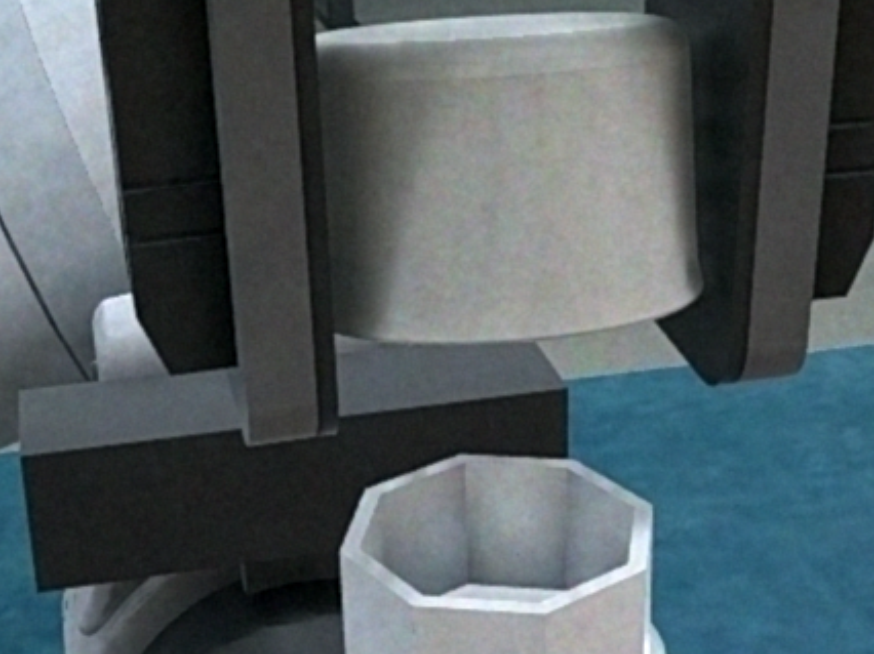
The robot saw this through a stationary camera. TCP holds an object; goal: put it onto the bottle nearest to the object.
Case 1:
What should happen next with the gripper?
Swing the object's back end 3 degrees right and 10 degrees towards the camera, pivoting on its lower end. Shift the object 3 mm towards the camera. Then push it straight on.
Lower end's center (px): [499, 295]
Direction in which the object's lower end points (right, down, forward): [0.06, 0.98, 0.20]
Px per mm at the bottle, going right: 12.1
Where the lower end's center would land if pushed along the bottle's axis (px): [502, 507]
